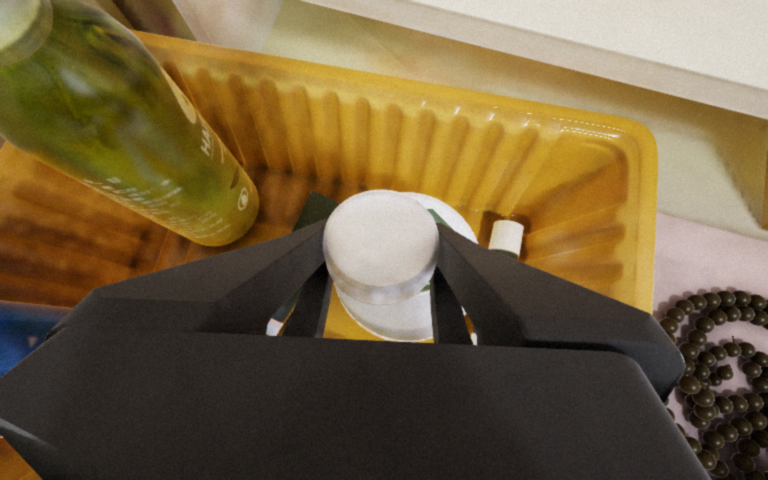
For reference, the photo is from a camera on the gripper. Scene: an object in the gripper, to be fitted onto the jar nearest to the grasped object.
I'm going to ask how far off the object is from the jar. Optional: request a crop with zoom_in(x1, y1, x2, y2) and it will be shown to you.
zoom_in(260, 120, 530, 390)
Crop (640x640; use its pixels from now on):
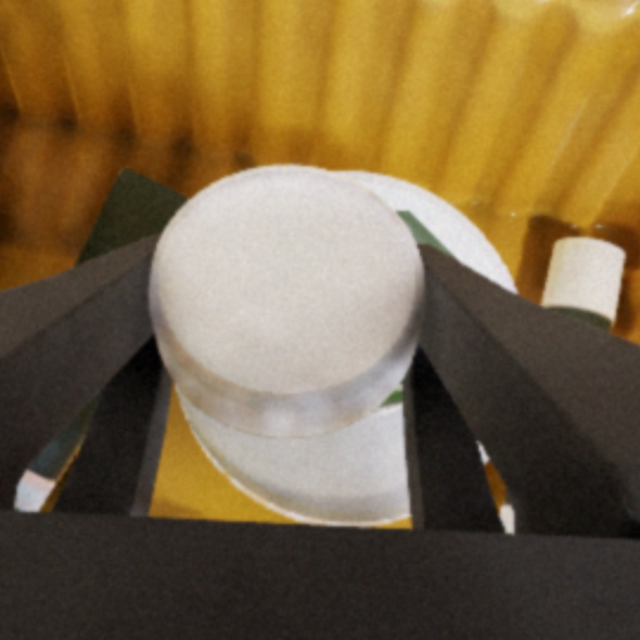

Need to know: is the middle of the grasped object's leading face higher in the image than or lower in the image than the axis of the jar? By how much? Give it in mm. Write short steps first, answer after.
Bottom at [287, 313], jar at [371, 294]
Gap along the axis ≈ 15.3 mm
Pushed straight on, it lands at [287, 339]
Its miss has a component of 45.5 px toward the bottom of the picture
Scale that way ≈ 7.07 px/mm
Offset = 45.5 / 7.07 = 6.4 mm
Final answer: lower, 6.4 mm

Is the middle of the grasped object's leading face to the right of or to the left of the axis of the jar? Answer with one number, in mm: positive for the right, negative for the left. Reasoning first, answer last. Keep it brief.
Bottom at [287, 313], jar at [371, 294]
Gap along the axis ≈ 15.3 mm
Pushed straight on, it lands at [287, 339]
Its miss has a component of 84.5 px to the left
Scale that way ≈ 7.26 px/mm
Offset = 84.5 / 7.26 = 11.6 mm
Final answer: -11.6

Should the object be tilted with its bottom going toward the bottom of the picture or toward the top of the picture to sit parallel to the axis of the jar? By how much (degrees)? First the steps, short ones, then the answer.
Bottom at [287, 313]
10 mm back along its center line: [287, 270]
If it were straight, that would be at [286, 292]
The difference has a component of 23.5 px toward the top of the picture
At about 8.71 px/mm, that's 23.5 / 8.71 = 2.7 mm
Its back end leans asin(2.7 / 10) = 16° that way, so its bottom points toward the bottom of the picture
Final answer: up, 16°
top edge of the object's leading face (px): [287, 205]
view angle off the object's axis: 29°
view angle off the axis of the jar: 15°
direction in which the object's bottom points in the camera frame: [-0.01, 0.51, 0.86]
